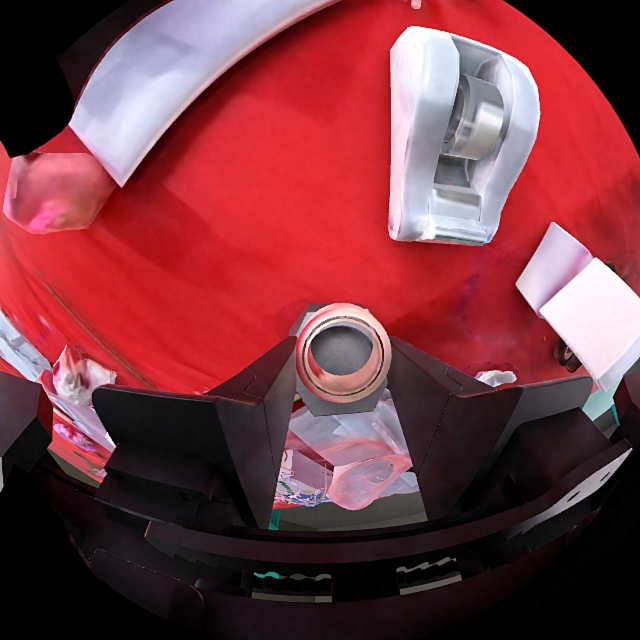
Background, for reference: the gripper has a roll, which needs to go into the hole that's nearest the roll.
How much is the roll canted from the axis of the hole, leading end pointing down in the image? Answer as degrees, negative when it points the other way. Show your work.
Leading end at [341, 345]
10 mm back along its center line: [343, 351]
If it were straight, that would be at [344, 346]
The difference has a component of 5.8 px down in the image
At about 2.54 px/mm, that's 5.8 / 2.54 = 2.3 mm
Its back end leans asin(2.3 / 10) = 13° that way, so its leading end points up in the image
Final answer: -13
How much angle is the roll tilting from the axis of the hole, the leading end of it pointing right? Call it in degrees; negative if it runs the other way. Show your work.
Leading end at [341, 345]
10 mm back along its center line: [343, 351]
If it were straight, that would be at [344, 346]
The difference has a component of 1.6 px left
At about 2.53 px/mm, that's 1.6 / 2.53 = 0.6 mm
Its back end leans asin(0.6 / 10) = 3° that way, so its leading end points right
Final answer: 3
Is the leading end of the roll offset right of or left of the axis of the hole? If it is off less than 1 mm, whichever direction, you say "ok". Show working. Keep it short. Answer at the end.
Leading end at [341, 345], hole at [341, 363]
Gap along the axis ≈ 18.4 mm
Pushed straight in, it lands at [338, 344]
Its miss has a component of 3.1 px left
Scale that way ≈ 2.01 px/mm
Offset = 3.1 / 2.01 = 1.5 mm
Final answer: left
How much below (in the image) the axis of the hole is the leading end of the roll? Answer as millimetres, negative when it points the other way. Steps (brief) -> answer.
Leading end at [341, 345], hole at [341, 363]
Gap along the axis ≈ 18.4 mm
Pushed straight in, it lands at [338, 344]
Its miss has a component of 18.7 px up in the image
Scale that way ≈ 2.01 px/mm
Offset = 18.7 / 2.01 = 9.3 mm
Final answer: -9.3
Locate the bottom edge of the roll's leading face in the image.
[341, 384]
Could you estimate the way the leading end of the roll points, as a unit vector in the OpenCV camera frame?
[0.04, -0.16, 0.99]
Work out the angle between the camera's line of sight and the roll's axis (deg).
15°
